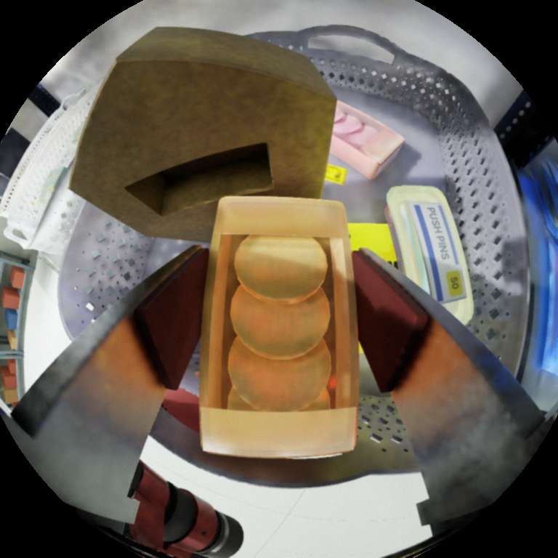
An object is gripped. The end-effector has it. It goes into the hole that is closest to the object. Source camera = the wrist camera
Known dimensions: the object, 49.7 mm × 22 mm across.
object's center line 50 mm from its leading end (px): (279, 333)
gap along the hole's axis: 7.2 mm

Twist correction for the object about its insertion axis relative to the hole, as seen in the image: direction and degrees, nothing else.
counterclockwise 8°

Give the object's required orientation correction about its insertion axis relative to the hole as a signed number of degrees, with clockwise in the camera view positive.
-8°
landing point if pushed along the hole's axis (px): (278, 198)

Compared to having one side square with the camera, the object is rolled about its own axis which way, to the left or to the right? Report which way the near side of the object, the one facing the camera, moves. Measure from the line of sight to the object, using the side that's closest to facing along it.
right
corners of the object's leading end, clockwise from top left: (220, 195), (342, 200), (329, 228), (229, 225)
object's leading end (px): (281, 212)

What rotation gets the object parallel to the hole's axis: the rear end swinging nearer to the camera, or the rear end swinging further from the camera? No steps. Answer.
further

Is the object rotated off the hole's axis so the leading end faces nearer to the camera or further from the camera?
further

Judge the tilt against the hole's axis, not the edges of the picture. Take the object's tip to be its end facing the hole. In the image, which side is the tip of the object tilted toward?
Right

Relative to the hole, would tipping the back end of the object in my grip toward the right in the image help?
Yes
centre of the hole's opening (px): (200, 184)

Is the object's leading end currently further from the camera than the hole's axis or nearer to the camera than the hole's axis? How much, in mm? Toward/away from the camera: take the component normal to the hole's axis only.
further, 15.6 mm
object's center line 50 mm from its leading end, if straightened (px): (299, 332)
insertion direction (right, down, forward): [-0.14, -0.97, 0.19]
